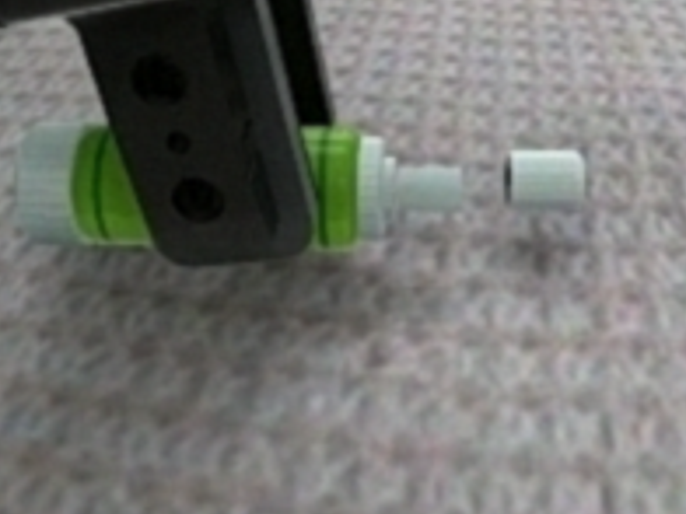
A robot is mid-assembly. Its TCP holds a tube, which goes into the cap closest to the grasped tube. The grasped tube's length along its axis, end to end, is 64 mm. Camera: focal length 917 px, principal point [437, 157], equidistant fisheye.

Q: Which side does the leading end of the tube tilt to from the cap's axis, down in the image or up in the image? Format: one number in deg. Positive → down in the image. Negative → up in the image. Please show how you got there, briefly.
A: Leading end at [460, 190]
50 mm back along its center line: [122, 185]
If it were straight, that would be at [121, 184]
The difference has a component of 0.4 px down in the image
At about 6.75 px/mm, that's 0.4 / 6.75 = 0.1 mm
Its back end leans asin(0.1 / 50) = 0° that way
Answer: 0
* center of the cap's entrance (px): [507, 180]
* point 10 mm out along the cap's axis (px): [443, 179]
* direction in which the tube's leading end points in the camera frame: [1.00, 0.01, 0.01]
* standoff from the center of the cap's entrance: 7.8 mm
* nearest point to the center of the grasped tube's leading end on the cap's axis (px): [457, 179]
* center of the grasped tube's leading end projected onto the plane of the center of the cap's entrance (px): [515, 190]
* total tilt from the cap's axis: 1°
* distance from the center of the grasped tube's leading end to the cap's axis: 10.7 mm
